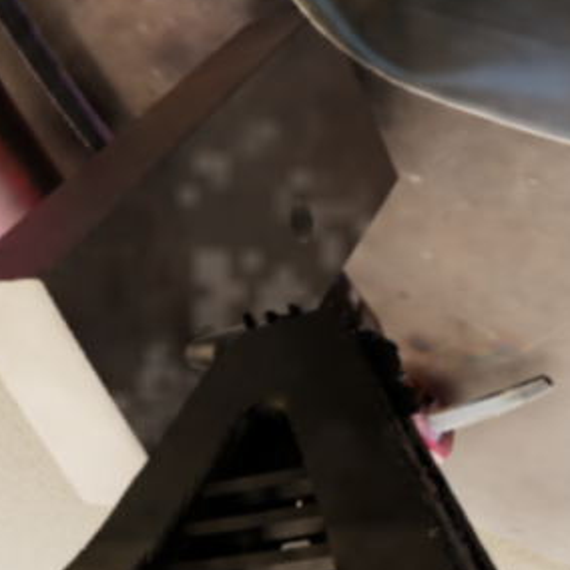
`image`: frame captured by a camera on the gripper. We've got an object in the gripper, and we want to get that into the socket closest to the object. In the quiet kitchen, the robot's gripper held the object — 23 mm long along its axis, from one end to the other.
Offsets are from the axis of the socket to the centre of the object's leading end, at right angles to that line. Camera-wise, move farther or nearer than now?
Farther
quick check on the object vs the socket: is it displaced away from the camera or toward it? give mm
toward the camera, 3.5 mm
